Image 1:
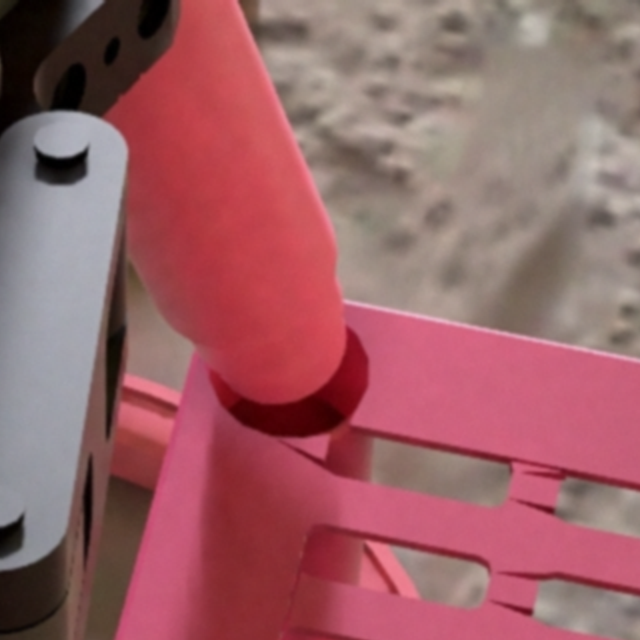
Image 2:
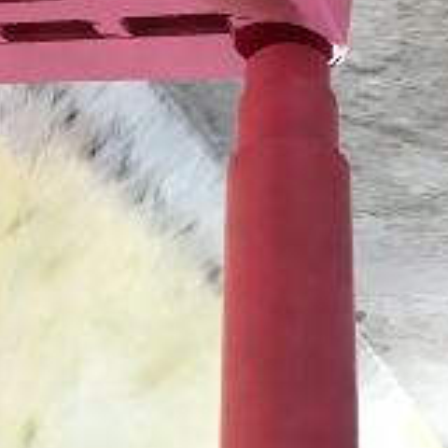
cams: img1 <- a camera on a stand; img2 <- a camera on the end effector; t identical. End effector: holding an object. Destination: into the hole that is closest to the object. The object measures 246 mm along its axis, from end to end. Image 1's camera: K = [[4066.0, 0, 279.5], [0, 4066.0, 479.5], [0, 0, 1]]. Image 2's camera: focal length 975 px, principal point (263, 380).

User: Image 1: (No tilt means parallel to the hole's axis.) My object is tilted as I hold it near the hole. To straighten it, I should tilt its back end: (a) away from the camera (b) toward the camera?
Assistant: a
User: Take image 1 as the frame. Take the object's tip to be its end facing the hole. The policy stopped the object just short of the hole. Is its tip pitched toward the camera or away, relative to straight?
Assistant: Its tip is pitched away from the camera.
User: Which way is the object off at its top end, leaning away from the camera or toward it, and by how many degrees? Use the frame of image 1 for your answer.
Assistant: Toward the camera, 9°
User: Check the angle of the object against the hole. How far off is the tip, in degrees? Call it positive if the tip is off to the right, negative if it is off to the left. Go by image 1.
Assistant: +13°
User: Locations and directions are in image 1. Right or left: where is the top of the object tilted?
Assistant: left
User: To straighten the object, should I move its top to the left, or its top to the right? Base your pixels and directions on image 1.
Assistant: Top to the right
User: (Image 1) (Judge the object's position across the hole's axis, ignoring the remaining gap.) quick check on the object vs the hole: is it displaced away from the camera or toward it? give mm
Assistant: away from the camera, 0.9 mm
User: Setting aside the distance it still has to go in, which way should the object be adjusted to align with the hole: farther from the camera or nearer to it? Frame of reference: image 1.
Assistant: Nearer
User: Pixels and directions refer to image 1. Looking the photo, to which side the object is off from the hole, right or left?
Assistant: Left
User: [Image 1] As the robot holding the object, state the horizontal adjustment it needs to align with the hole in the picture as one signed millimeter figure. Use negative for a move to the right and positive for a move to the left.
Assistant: -1.5 mm
